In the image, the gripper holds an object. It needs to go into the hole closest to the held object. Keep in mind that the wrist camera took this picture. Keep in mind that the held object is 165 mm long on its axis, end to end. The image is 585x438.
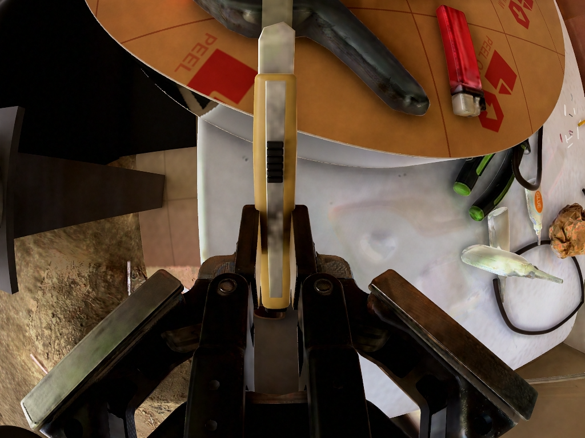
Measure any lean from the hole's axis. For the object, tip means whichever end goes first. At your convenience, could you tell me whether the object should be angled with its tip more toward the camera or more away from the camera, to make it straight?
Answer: Toward
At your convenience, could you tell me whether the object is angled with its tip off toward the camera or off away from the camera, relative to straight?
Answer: Away
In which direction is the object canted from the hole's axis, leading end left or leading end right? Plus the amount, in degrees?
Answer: right, 7°
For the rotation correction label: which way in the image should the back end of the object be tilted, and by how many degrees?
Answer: Right, 7°
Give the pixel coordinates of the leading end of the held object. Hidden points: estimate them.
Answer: (276, 308)
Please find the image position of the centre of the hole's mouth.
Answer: (268, 312)
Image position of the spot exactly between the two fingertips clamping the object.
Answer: (275, 222)
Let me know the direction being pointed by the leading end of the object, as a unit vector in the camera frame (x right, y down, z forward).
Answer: [-0.03, 0.82, 0.58]
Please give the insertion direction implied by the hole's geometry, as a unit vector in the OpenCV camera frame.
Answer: [-0.18, 0.91, 0.37]
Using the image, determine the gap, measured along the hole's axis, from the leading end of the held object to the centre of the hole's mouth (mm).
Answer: 3.8 mm
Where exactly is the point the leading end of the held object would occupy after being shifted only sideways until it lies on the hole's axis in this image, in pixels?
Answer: (269, 307)
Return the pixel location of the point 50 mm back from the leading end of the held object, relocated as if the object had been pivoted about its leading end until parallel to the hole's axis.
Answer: (292, 226)
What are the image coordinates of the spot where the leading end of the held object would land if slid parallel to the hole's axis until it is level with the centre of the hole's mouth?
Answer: (275, 313)
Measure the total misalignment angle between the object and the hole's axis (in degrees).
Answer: 16°
